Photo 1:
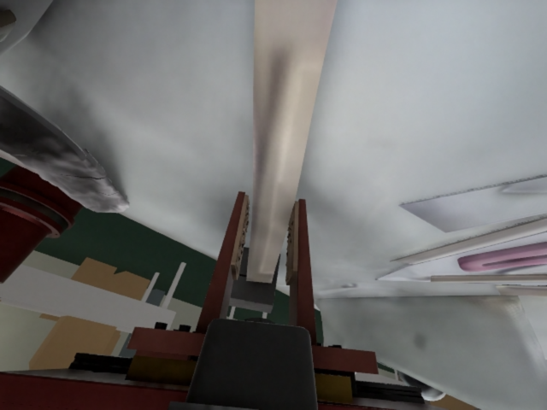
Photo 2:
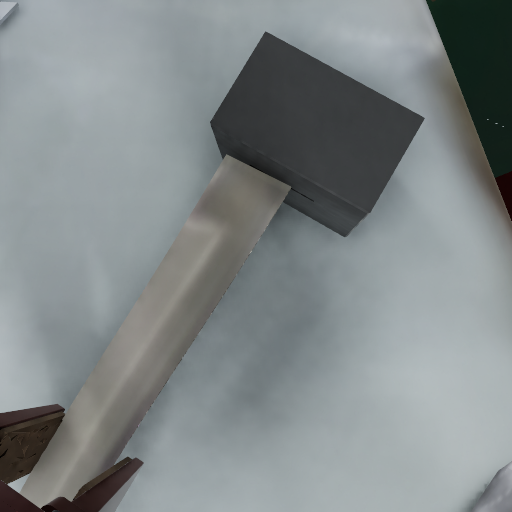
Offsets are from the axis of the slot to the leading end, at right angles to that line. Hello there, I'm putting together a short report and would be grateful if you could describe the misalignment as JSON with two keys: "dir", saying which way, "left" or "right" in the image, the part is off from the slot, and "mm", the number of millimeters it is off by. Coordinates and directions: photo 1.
{"dir": "right", "mm": 7.8}
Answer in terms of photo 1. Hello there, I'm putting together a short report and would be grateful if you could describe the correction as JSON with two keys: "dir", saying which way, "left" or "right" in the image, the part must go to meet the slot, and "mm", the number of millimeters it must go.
{"dir": "left", "mm": 7.8}
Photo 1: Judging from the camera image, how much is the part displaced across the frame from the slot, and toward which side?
7.8 mm toward the right
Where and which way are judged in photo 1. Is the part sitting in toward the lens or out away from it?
in
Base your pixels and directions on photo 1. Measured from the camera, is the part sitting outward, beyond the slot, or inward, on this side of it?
Inward
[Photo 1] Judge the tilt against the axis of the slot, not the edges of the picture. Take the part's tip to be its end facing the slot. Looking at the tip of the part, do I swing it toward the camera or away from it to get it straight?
Away
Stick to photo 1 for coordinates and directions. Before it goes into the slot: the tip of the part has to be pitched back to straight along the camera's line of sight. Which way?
Away from the lens
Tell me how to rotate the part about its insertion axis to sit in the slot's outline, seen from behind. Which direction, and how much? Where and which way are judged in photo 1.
Clockwise, 4 degrees
